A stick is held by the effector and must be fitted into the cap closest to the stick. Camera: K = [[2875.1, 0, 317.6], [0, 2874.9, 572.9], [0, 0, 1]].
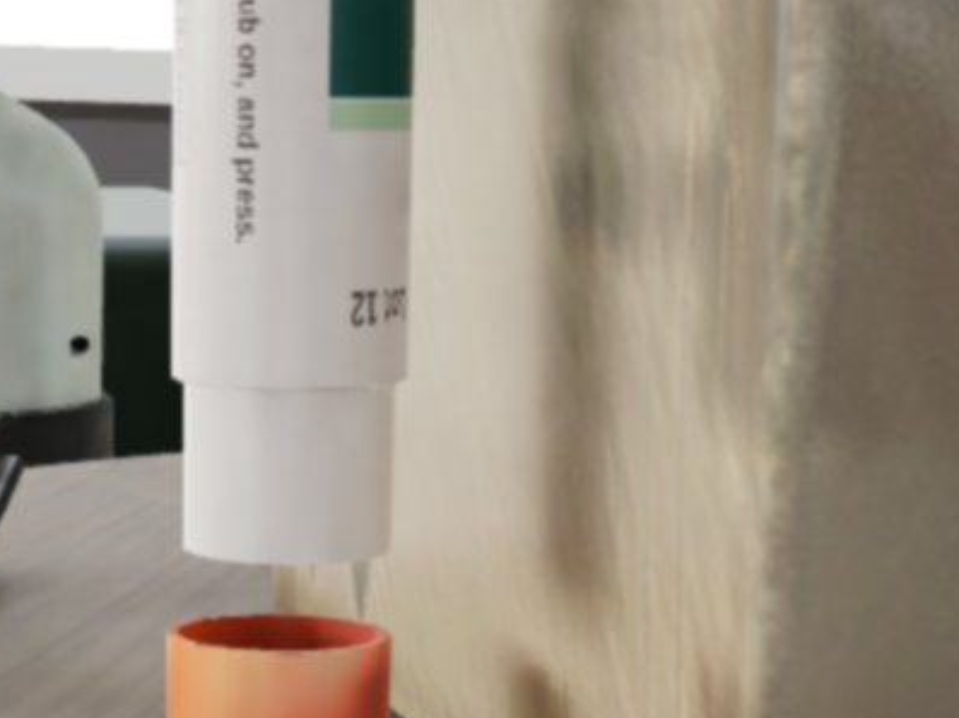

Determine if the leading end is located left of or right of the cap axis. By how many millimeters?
1 mm right
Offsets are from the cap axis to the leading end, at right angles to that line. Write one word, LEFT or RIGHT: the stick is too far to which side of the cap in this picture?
RIGHT
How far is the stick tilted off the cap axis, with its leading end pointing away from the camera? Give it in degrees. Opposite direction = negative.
+1
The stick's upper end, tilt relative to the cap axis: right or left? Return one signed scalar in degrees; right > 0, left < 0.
0
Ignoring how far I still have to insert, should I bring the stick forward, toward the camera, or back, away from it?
I should bring it back.
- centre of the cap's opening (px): (279, 632)
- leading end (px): (287, 547)
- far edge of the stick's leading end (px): (287, 530)
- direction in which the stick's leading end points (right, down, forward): [-0.01, 0.98, 0.17]
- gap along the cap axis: 12 mm
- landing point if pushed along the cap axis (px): (286, 648)
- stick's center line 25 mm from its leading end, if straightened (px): (291, 325)
